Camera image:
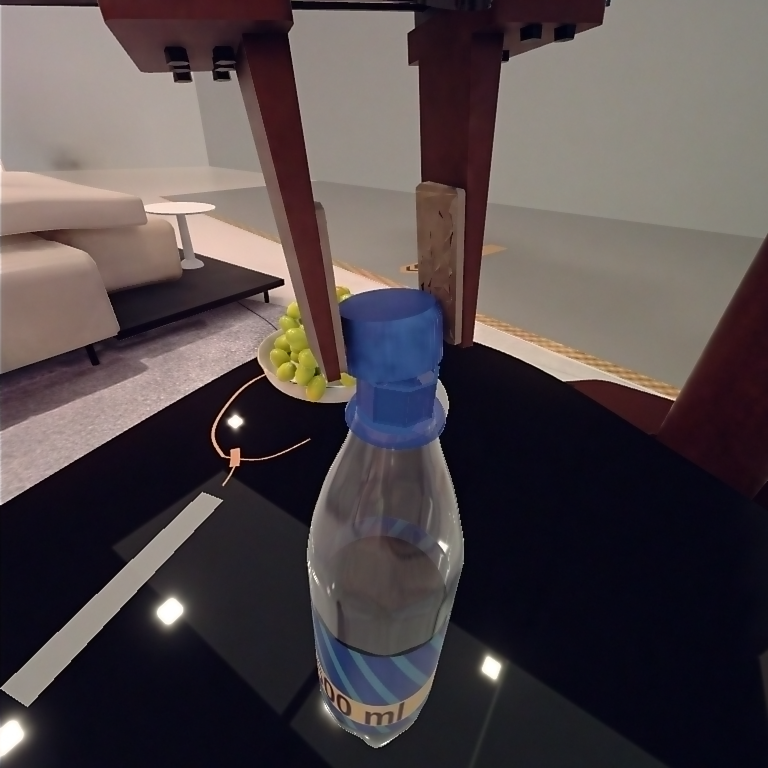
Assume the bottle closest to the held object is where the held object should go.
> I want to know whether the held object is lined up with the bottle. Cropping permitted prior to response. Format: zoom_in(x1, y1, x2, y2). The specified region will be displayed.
zoom_in(290, 220, 460, 390)
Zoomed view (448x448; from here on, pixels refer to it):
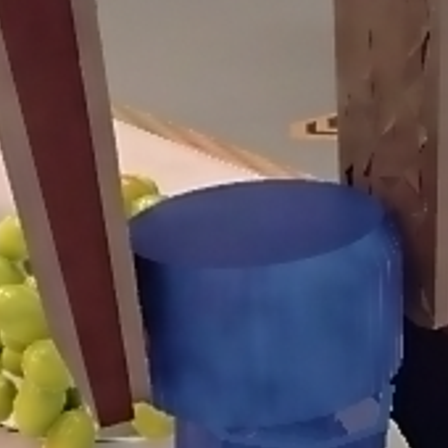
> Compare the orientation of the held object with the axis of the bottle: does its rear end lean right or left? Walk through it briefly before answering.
Bottom at (264, 358)
10 mm back along its center line: (256, 273)
If it were straight, that would be at (269, 274)
The difference has a component of 13.1 px left
At about 9.45 px/mm, that's 13.1 / 9.45 = 1.4 mm
Its rear end leans asin(1.4 / 10) = 8° that way, so its bottom points right
Answer: left
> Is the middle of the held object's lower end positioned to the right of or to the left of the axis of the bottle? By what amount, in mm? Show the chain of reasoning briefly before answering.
Bottom at (264, 358), bottle at (287, 392)
Gap along the axis ≈ 3.6 mm
Pushed straight on, it lands at (262, 386)
Its miss has a component of 24.6 px left
Scale that way ≈ 8.9 px/mm
Offset = 24.6 / 8.9 = 2.8 mm
Answer: 2.8 mm left
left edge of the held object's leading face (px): (129, 365)
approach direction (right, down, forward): [-0.05, 0.84, 0.54]
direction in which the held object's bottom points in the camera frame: [0.09, 0.86, 0.50]
